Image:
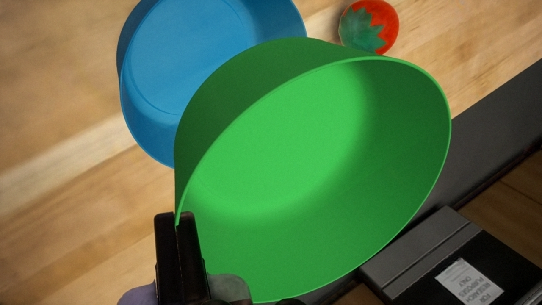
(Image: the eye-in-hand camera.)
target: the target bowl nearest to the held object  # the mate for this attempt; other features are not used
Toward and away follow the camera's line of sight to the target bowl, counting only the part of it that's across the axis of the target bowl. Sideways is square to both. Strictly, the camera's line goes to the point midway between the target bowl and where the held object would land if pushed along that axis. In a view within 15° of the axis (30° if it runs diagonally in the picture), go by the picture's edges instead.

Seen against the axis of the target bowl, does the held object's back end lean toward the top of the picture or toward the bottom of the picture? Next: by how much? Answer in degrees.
9° down

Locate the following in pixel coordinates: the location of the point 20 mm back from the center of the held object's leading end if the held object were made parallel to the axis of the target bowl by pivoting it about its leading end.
(299, 154)

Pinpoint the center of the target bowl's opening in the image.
(225, 82)

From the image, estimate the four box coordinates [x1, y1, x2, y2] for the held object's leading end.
[173, 35, 361, 211]

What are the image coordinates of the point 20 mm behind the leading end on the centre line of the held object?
(294, 159)

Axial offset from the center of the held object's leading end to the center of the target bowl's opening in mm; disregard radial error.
61.8 mm

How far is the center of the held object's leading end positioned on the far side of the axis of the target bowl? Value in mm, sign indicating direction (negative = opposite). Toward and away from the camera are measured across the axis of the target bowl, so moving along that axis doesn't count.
-3.8

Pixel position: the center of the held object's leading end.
(274, 134)

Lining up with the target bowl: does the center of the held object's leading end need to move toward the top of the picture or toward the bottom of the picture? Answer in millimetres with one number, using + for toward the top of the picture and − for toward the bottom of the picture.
5.9

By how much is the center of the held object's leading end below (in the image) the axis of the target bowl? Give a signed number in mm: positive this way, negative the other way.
5.9

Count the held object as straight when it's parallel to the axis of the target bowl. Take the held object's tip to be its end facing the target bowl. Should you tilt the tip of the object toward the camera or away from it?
toward

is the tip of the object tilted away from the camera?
yes

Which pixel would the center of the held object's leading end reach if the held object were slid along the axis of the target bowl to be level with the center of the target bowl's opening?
(214, 86)

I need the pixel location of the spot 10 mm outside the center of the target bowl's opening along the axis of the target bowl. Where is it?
(233, 88)

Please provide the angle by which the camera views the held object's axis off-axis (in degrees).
43
